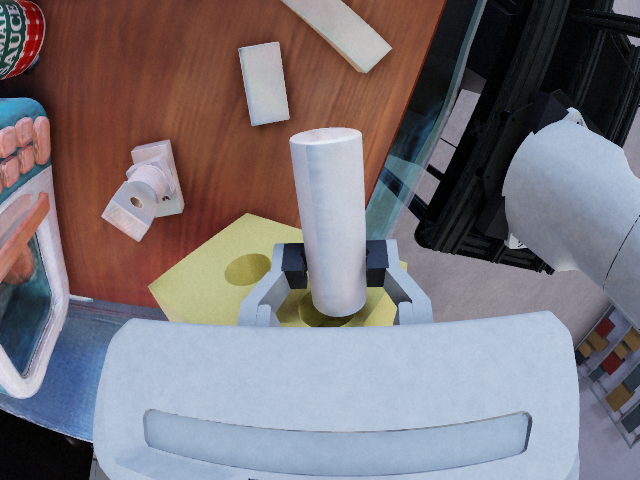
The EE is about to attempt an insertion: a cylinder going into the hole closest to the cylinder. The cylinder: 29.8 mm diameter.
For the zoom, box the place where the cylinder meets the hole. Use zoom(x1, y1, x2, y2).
zoom(200, 110, 480, 390)
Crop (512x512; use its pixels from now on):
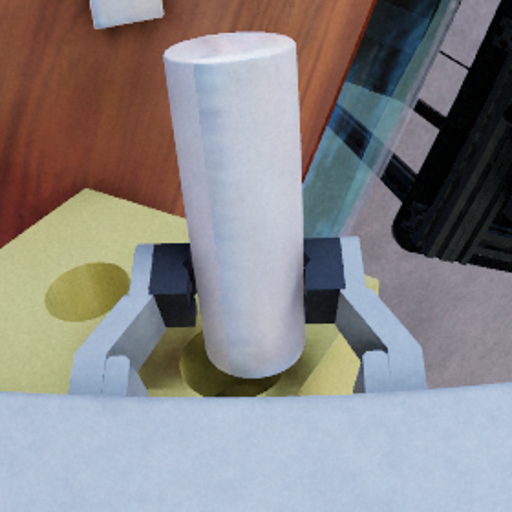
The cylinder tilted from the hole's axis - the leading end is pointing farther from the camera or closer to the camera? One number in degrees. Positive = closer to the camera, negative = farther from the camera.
4.0
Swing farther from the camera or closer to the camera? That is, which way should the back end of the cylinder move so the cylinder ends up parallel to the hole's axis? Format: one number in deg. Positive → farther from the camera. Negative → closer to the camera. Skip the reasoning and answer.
-4.0
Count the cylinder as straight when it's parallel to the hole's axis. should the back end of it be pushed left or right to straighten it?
left
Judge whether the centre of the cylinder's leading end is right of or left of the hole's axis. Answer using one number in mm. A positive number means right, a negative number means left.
7.1
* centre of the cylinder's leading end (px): (255, 343)
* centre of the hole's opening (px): (233, 358)
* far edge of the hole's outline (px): (229, 320)
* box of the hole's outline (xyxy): [180, 319, 288, 401]
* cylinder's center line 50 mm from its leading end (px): (242, 195)
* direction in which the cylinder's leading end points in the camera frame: [0.10, 0.85, 0.52]
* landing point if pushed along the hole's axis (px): (256, 357)
